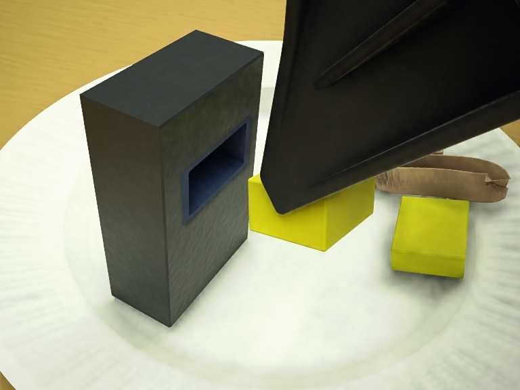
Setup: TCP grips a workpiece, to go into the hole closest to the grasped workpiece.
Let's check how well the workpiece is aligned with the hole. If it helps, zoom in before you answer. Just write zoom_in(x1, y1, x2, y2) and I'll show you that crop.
zoom_in(160, 40, 430, 310)
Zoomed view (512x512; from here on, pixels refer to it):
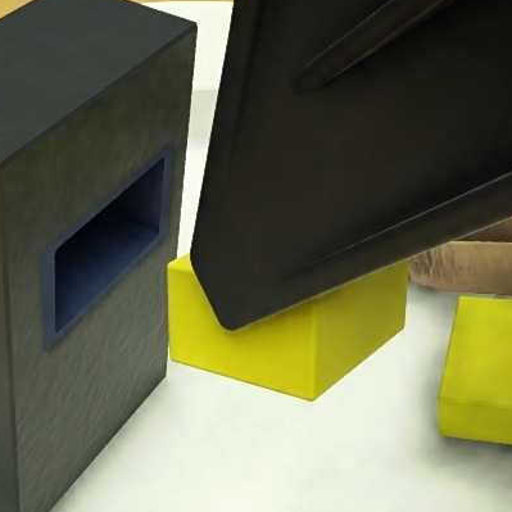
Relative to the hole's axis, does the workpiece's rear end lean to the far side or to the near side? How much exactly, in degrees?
Near side, 14°
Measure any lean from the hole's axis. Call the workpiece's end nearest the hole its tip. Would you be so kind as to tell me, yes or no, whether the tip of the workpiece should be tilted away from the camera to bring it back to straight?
No
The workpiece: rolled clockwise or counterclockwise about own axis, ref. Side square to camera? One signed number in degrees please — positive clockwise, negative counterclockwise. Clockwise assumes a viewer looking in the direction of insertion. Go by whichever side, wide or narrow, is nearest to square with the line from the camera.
-25
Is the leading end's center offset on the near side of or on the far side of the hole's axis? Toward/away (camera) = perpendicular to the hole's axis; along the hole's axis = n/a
Far side
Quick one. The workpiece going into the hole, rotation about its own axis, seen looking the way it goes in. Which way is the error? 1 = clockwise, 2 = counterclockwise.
1
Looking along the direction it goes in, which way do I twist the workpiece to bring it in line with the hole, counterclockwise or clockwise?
Twist it 13° counterclockwise.
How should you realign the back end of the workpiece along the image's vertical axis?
Tilt it down
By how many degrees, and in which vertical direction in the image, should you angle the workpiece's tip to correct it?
8° up
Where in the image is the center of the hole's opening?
(111, 242)
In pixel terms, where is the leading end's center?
(223, 282)
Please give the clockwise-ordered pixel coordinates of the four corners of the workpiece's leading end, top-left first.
(164, 262), (273, 210), (272, 298), (167, 362)
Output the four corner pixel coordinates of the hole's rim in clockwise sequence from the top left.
(54, 250), (164, 155), (158, 235), (55, 334)
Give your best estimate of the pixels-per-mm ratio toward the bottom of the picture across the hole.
6.1
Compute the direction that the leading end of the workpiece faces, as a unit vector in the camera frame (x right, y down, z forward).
[-0.82, -0.20, 0.54]
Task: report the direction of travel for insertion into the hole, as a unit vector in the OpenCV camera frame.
[-0.87, -0.37, 0.33]
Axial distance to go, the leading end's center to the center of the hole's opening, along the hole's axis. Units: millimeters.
19.4 mm
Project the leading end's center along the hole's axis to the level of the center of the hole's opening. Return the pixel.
(120, 238)
